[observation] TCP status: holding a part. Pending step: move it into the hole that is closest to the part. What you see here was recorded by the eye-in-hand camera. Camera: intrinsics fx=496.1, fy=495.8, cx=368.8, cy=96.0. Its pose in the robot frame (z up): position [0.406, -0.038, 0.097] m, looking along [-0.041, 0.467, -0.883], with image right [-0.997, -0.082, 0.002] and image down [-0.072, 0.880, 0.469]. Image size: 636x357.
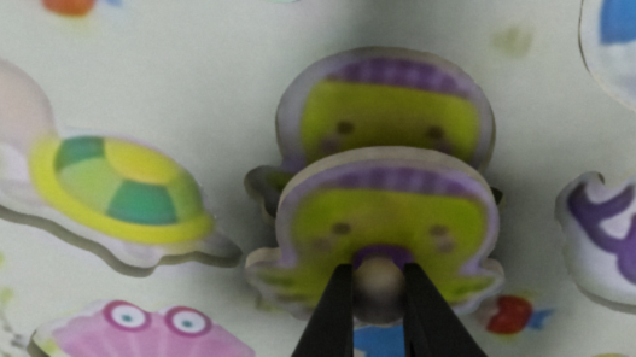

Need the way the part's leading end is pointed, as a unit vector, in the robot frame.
[0.04, -0.12, -0.99]

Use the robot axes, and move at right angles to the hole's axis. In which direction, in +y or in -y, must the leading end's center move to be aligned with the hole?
-y

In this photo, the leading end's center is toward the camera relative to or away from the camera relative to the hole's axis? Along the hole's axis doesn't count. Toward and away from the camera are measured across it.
away

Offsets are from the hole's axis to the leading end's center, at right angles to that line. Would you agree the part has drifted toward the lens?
No

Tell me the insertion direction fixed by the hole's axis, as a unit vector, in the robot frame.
[0.00, 0.00, -1.00]

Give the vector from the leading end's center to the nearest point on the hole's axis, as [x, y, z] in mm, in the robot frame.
[1.2, -13.9, 0.0]

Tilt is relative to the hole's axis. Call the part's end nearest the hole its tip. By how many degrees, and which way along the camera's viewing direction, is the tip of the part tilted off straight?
7° toward the camera

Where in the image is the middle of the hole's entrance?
[380, 173]

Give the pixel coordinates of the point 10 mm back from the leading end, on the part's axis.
[382, 288]

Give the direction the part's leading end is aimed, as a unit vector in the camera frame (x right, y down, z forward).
[-0.03, -0.57, 0.82]

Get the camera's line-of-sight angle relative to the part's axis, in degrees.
52

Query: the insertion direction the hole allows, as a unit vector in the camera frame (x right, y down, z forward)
[0.00, -0.47, 0.88]

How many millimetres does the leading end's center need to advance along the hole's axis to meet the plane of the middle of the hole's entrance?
9 mm

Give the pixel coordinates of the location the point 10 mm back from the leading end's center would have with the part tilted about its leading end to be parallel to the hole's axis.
[381, 284]
